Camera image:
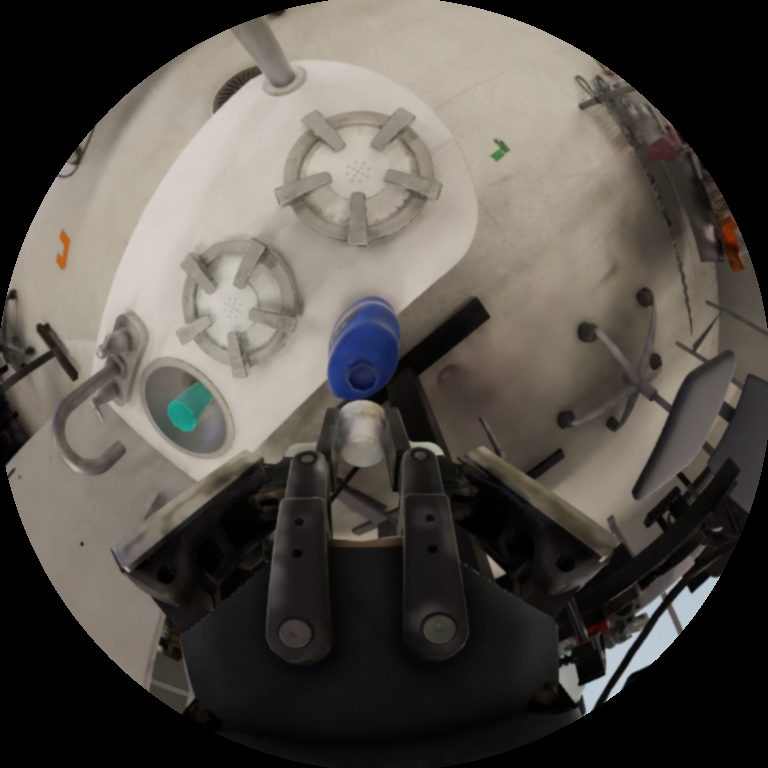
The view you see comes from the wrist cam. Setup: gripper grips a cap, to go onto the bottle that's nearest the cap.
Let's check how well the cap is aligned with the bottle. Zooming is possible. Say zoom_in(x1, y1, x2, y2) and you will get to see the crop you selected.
zoom_in(300, 360, 440, 500)
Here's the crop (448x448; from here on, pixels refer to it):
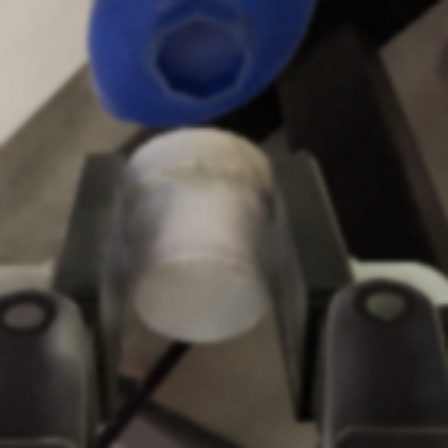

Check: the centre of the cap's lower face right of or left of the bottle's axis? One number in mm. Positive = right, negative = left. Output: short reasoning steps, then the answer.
Leading end at (198, 188), bottle at (200, 60)
Gap along the axis ≈ 32.1 mm
Pushed straight on, it lands at (200, 87)
Its miss has a component of 1.2 px right
Scale that way ≈ 5.36 px/mm
Offset = 1.2 / 5.36 = 0.2 mm
Answer: 0.2

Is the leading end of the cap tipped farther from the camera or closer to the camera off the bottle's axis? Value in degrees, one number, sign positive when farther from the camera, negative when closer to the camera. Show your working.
If it were straight, the cap would be seen about 36° from end-on
It's seen about 43° from end-on
Its back end leans 43 - 36 = 7° farther from the camera, so its leading end points closer to the camera
Answer: -7

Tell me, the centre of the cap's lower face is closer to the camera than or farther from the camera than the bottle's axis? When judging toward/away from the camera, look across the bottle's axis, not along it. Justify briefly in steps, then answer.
Leading end at (198, 188), bottle at (200, 60)
Gap along the axis ≈ 32.1 mm
Pushed straight on, it lands at (200, 87)
Its miss has a component of 27.1 px farther from the camera
Scale that way ≈ 4.73 px/mm
Offset = 27.1 / 4.73 = 5.7 mm
Answer: Farther
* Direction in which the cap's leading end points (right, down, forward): [-0.07, -0.58, 0.81]
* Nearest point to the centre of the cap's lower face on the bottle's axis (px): (197, 157)
